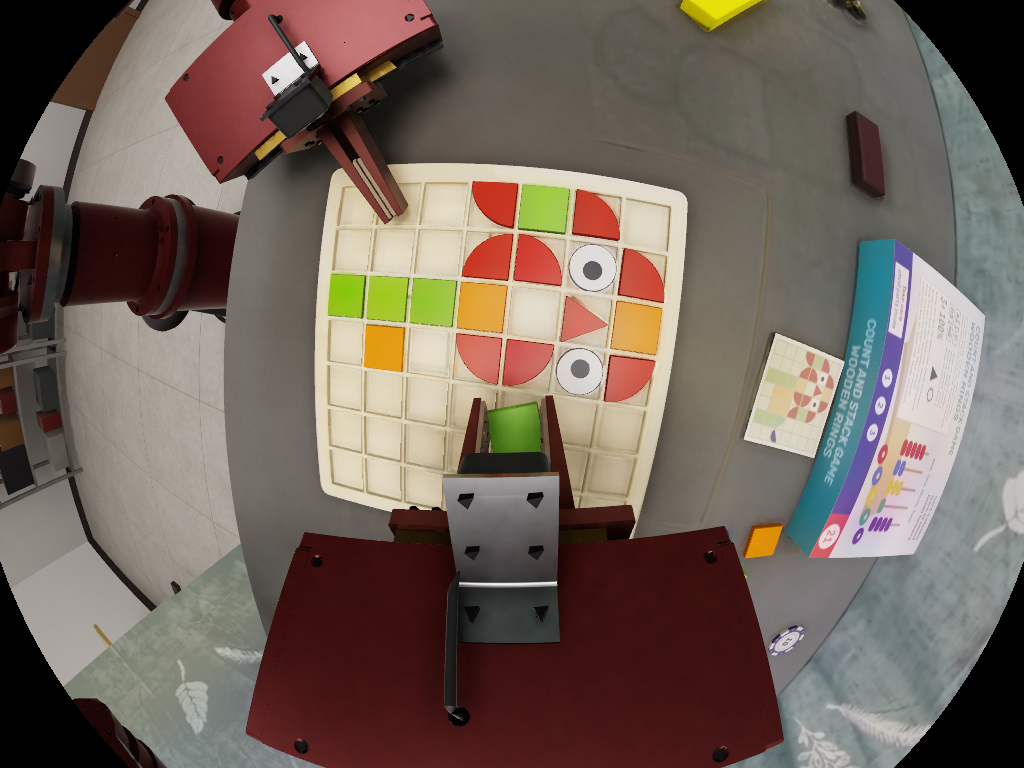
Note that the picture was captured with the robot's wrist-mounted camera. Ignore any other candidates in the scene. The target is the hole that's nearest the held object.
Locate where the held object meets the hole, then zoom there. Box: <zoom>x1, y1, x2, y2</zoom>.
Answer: <zoom>460, 370, 560, 470</zoom>
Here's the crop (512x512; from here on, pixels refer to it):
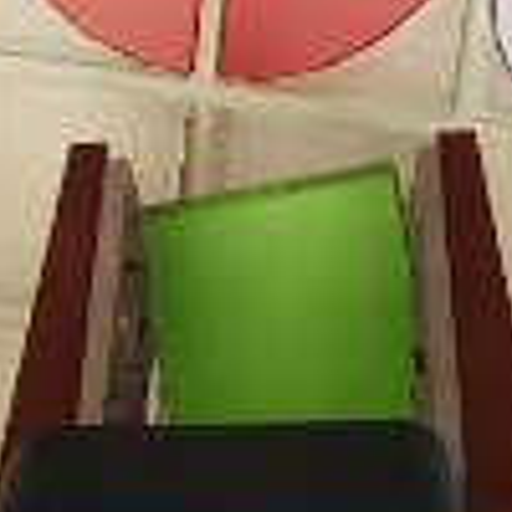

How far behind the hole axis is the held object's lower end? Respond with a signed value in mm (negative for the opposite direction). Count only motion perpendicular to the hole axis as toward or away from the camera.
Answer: 0

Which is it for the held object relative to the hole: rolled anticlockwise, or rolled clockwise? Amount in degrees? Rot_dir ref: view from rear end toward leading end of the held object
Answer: 18° anticlockwise

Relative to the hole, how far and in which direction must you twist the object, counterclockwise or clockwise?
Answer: Twist it 18° clockwise.

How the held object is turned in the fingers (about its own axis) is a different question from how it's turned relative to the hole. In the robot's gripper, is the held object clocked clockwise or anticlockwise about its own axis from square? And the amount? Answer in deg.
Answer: 9° anticlockwise
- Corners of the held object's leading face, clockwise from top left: (129, 208), (394, 159), (442, 410), (185, 455)
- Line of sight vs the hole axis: 17°
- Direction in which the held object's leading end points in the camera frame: [0.04, -0.19, 0.98]
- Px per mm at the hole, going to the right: 9.1
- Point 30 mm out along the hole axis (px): (282, 326)
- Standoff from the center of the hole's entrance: 25 mm
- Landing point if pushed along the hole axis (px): (312, 241)
